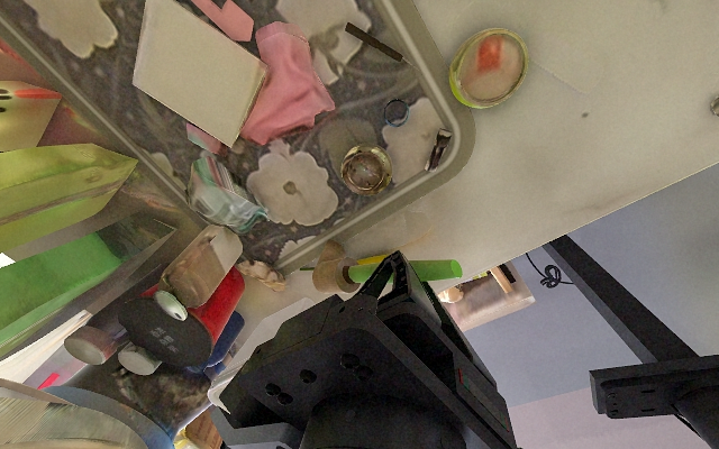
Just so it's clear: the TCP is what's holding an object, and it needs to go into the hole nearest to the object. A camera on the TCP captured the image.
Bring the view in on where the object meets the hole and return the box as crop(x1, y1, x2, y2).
crop(300, 200, 420, 320)
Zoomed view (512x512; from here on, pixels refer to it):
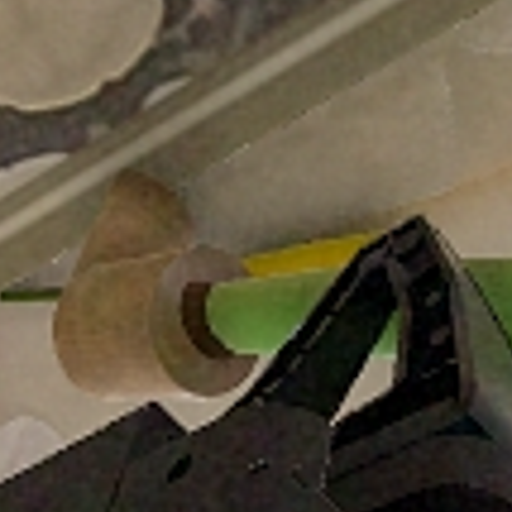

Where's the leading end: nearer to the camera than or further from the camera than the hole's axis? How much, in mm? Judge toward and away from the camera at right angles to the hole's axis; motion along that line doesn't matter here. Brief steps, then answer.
Leading end at (226, 319), hole at (209, 320)
Gap along the axis ≈ 5.0 mm
Pushed straight in, it lands at (211, 320)
Its miss has a component of 1.7 px further from the camera
Scale that way ≈ 3.88 px/mm
Offset = 1.7 / 3.88 = 0.4 mm
So: further, 0.4 mm

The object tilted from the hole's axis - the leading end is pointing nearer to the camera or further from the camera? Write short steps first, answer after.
If it were straight, the object would be seen about 38° from end-on
It's seen about 31° from end-on
Its back end leans 38 - 31 = 7° nearer to the camera, so its leading end points further from the camera
So: further

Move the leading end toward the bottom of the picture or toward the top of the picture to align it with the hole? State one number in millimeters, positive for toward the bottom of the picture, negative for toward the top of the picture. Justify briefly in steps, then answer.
Leading end at (226, 319), hole at (209, 320)
Gap along the axis ≈ 5.0 mm
Pushed straight in, it lands at (211, 320)
Its miss has a component of 0.3 px toward the bottom of the picture
Scale that way ≈ 4.96 px/mm
Offset = 0.3 / 4.96 = 0.1 mm
So: -0.1

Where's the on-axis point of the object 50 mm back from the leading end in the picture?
(381, 310)

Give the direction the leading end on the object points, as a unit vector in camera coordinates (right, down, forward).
[-0.54, 0.18, 0.82]
